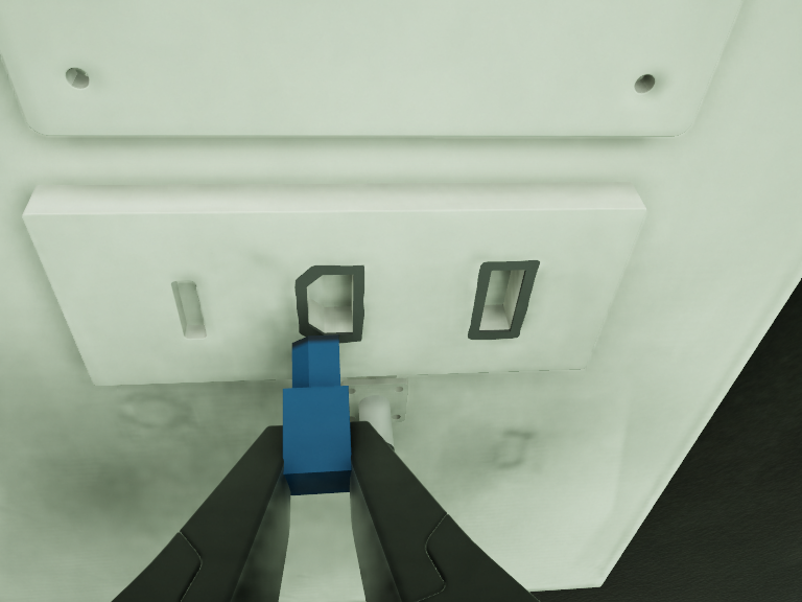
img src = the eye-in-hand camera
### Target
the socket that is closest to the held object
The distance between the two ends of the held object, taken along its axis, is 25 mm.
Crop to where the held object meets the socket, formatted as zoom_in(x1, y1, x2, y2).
zoom_in(130, 232, 500, 602)
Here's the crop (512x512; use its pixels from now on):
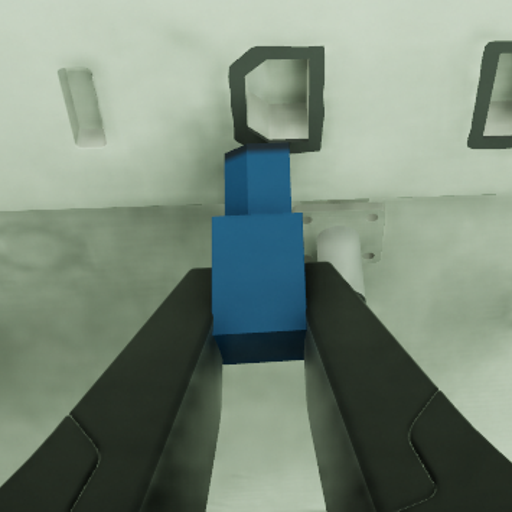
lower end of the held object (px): [258, 166]
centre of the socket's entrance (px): [277, 102]
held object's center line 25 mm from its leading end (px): [262, 345]
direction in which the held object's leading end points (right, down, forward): [-0.07, -0.90, 0.42]
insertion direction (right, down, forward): [-0.09, -0.71, 0.70]
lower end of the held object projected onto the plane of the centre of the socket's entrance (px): [258, 101]
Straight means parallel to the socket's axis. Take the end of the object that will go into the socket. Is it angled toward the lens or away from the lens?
Toward the lens
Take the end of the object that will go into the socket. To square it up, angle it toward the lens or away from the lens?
Away from the lens
